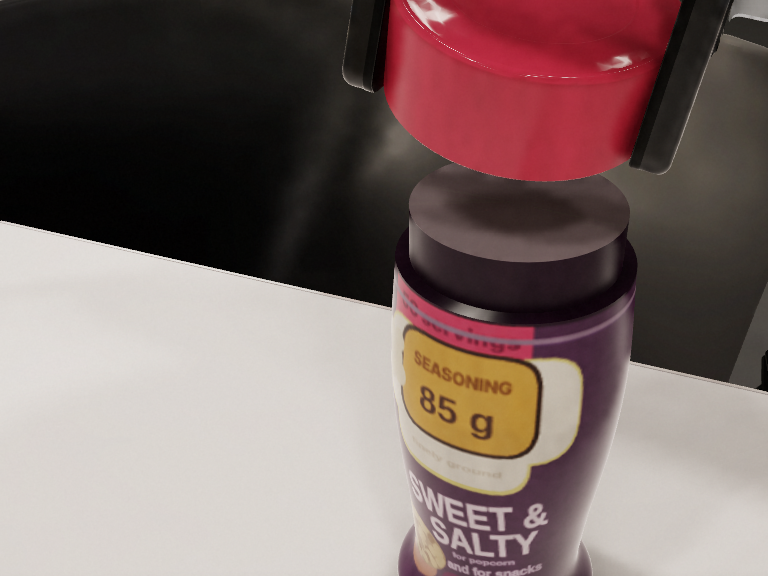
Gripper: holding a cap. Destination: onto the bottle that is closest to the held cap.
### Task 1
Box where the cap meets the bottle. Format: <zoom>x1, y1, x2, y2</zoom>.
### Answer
<zoom>240, 0, 670, 430</zoom>
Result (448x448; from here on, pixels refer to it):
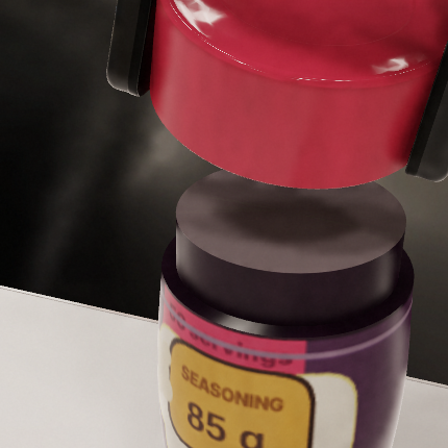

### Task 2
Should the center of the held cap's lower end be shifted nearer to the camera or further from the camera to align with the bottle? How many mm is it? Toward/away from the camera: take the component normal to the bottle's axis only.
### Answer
nearer, 3 mm

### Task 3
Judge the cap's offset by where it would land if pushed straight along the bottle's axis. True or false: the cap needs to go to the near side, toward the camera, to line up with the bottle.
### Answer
True

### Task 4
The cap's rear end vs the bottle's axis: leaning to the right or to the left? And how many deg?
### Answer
right, 7°

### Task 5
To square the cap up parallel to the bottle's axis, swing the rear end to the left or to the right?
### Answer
left

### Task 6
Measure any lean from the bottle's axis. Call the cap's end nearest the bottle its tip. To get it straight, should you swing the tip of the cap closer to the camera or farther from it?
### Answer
closer

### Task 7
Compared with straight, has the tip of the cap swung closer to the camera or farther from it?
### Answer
farther

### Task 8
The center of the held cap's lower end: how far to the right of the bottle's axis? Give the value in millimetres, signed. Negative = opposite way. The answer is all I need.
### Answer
-1
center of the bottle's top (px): (289, 211)
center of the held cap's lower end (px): (290, 97)
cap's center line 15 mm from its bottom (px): (306, 21)
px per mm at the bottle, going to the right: 5.5
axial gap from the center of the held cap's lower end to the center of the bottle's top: 21 mm
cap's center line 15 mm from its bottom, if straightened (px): (295, 12)
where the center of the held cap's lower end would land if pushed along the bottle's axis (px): (283, 204)
